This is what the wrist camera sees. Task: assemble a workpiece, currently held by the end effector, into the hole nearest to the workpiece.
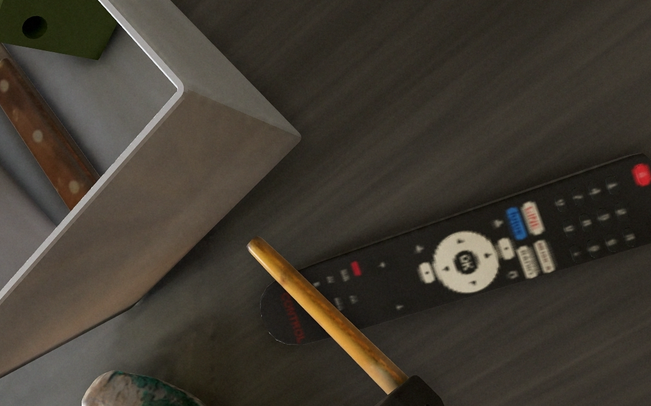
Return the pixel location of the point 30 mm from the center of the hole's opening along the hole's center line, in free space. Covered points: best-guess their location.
(80, 75)
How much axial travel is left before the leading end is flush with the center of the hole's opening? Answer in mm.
132 mm
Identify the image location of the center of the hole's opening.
(35, 27)
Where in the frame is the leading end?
(251, 241)
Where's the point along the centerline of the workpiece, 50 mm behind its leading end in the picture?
(339, 328)
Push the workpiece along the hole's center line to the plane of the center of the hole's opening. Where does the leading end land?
(44, 24)
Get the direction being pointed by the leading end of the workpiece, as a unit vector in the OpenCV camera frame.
[-0.71, -0.70, 0.07]
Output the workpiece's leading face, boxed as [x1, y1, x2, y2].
[245, 234, 258, 247]
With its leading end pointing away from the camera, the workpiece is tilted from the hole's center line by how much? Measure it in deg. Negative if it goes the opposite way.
-1
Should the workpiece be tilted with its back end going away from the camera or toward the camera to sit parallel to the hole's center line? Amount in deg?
toward, 1 degree
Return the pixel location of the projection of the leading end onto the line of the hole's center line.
(244, 247)
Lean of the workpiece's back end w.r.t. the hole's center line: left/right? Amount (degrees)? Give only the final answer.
right, 2 degrees
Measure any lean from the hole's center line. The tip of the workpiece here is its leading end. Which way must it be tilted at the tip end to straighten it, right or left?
right
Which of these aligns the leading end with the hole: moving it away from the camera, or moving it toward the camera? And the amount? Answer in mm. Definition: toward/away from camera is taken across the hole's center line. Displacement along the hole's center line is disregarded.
toward, 2 mm
